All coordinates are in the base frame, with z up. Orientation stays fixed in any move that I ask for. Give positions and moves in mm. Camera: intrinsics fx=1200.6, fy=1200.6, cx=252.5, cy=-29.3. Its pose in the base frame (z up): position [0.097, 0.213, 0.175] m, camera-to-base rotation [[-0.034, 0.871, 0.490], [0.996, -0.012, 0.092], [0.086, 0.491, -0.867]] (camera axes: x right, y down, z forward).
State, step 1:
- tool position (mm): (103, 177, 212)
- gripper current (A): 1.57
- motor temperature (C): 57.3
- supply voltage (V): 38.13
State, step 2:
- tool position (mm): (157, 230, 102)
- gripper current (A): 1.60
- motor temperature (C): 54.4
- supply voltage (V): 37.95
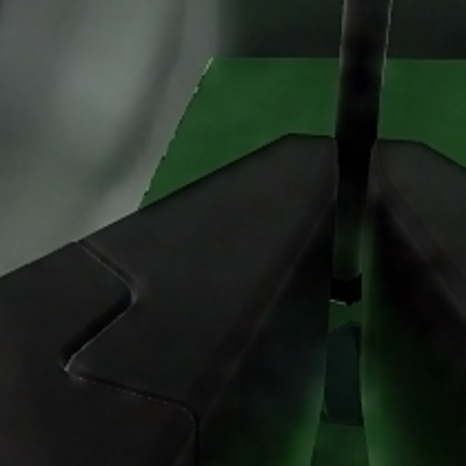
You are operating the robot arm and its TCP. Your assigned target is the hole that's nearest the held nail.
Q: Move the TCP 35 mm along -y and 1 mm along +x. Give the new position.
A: (158, 195, 102)
